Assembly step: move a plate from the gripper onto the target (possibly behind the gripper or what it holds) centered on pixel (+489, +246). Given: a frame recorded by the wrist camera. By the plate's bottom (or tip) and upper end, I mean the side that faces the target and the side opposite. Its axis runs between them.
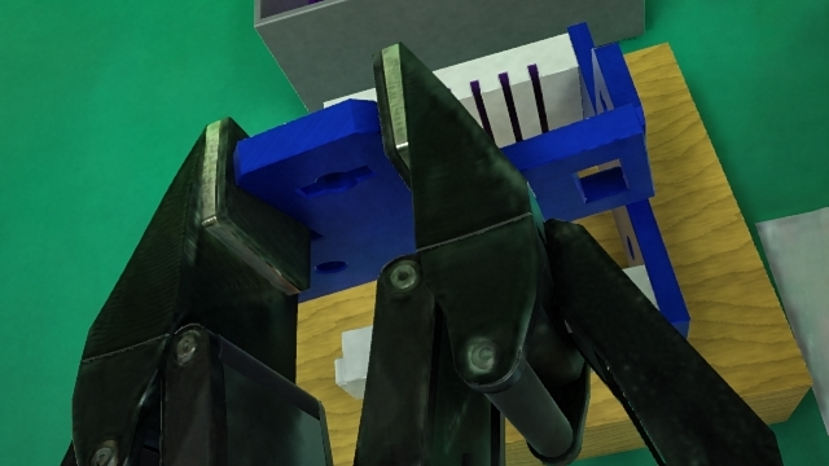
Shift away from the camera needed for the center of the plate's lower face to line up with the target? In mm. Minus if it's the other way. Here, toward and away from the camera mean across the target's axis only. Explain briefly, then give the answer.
Bottom at [437, 249], target at [489, 246]
Gap along the axis ≈ 56.7 mm
Pushed straight on, it lands at [482, 333]
Its miss has a component of 76.5 px closer to the camera
Scale that way ≈ 2.9 px/mm
Offset = 76.5 / 2.9 = 26.4 mm
=> +26.4
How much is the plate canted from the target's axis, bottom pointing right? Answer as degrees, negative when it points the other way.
+9
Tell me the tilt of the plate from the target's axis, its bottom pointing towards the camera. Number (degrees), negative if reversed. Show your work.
Bottom at [437, 249]
50 mm back along its center line: [341, 173]
If it were straight, that would be at [370, 123]
The difference has a component of 29.3 px closer to the camera
At about 4.4 px/mm, that's 29.3 / 4.4 = 6.7 mm
Its upper end leans asin(6.7 / 50) = 8° that way, so its bottom points farther from the camera
=> -8
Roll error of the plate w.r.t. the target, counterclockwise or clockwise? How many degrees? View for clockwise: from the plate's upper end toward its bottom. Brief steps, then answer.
Across its bottom, its midline runs from [256, 305] to [651, 183]
Matched to the target, that would run from [256, 305] to [652, 184]
So it's rolled about 0°
=> 0°
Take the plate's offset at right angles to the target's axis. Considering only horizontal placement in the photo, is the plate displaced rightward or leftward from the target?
It's displaced leftward.
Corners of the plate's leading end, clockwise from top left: [255, 294], [647, 171], [656, 196], [258, 316]
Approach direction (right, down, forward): [0.27, 0.47, 0.84]
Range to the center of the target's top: 23.1 cm
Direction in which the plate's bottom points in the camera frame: [0.36, 0.29, 0.89]
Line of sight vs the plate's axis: 25°
